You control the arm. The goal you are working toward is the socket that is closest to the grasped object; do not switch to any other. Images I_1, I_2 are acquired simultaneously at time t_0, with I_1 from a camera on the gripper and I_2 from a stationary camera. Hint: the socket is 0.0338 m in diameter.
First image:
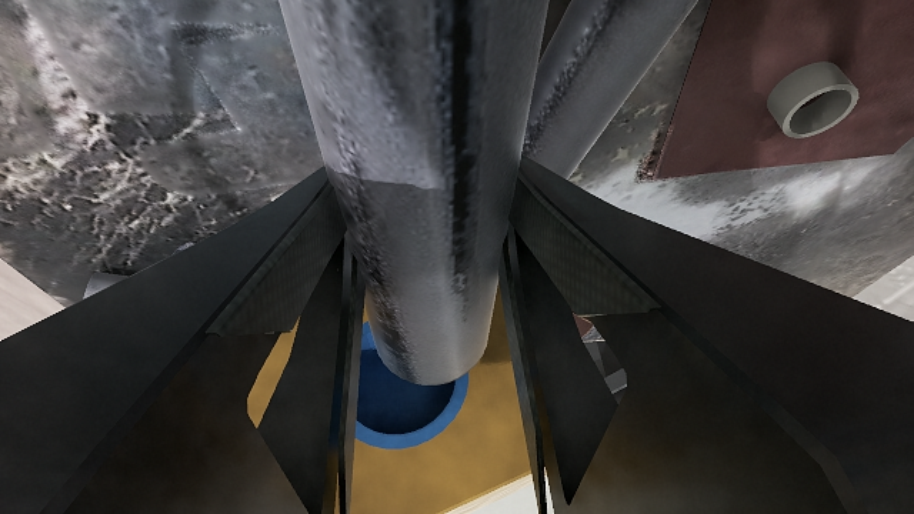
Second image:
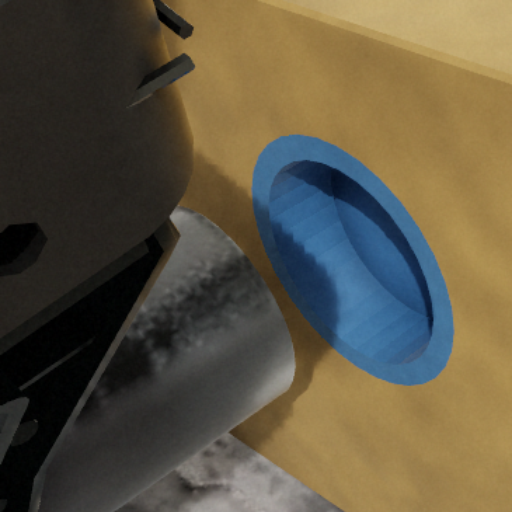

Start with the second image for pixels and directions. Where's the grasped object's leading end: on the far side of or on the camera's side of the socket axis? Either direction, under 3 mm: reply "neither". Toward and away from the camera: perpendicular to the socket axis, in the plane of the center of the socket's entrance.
far side

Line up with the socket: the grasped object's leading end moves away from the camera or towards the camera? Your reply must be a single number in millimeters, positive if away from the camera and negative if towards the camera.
-12

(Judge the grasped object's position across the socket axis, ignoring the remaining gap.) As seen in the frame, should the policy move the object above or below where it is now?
Below

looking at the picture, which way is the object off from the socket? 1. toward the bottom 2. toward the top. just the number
2

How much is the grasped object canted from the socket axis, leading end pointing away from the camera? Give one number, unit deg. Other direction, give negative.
-1

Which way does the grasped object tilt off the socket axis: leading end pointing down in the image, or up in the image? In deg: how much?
1 degree down
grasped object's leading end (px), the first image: (431, 330)
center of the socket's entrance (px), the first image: (398, 375)
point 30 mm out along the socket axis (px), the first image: (387, 331)
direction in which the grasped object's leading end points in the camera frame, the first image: [-0.02, 0.56, 0.83]
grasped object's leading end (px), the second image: (222, 302)
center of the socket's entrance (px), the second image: (347, 266)
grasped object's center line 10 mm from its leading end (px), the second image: (164, 337)
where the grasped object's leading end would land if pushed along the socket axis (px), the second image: (295, 257)
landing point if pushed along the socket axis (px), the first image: (433, 350)

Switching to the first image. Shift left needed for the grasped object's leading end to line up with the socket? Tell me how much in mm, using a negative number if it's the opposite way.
11

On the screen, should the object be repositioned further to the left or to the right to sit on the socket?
It should be repositioned further to the left.

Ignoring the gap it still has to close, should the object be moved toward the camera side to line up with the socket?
Yes

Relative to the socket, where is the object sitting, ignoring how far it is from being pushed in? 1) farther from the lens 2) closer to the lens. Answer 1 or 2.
1
